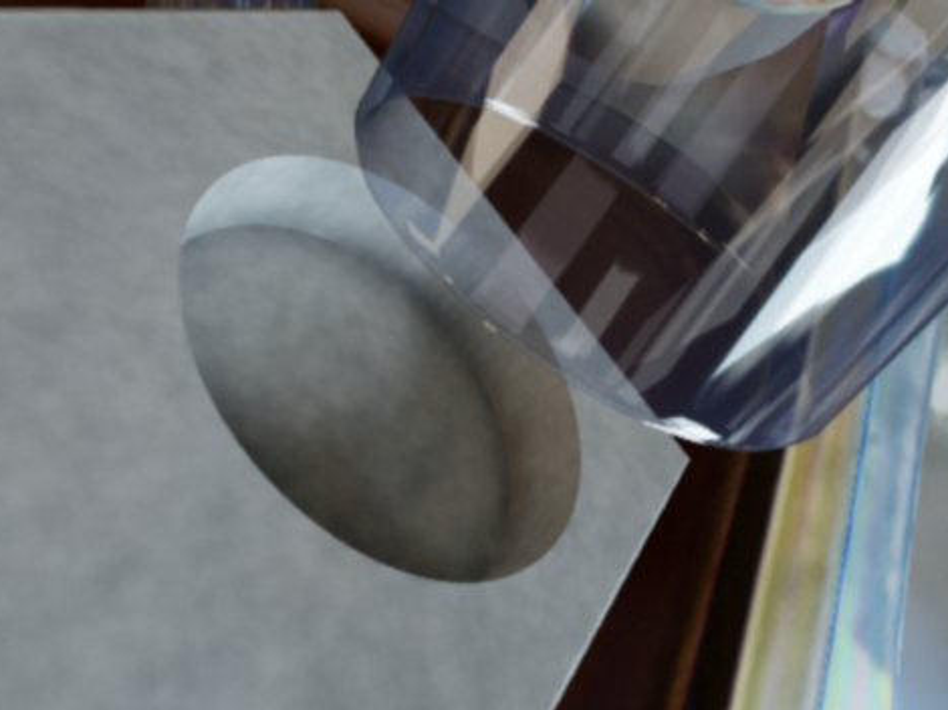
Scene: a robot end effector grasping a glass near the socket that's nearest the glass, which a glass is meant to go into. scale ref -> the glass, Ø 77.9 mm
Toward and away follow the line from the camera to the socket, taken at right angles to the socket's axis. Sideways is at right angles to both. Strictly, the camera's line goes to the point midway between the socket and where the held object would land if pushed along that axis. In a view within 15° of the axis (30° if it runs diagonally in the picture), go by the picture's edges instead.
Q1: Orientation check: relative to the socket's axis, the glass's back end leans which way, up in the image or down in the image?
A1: Up
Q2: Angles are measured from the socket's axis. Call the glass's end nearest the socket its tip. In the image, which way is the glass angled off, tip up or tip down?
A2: Tip down
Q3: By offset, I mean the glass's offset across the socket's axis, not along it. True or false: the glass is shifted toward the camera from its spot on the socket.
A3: False
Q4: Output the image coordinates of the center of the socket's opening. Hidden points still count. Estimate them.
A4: (410, 348)
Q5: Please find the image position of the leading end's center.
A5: (595, 249)
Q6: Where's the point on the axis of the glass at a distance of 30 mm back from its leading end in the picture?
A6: (735, 59)
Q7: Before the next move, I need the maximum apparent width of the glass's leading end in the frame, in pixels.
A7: 554 px
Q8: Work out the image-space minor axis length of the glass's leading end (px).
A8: 204 px
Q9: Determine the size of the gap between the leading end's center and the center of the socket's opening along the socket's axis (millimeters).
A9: 35.7 mm
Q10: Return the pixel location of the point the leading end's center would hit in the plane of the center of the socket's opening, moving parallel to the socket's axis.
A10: (442, 372)
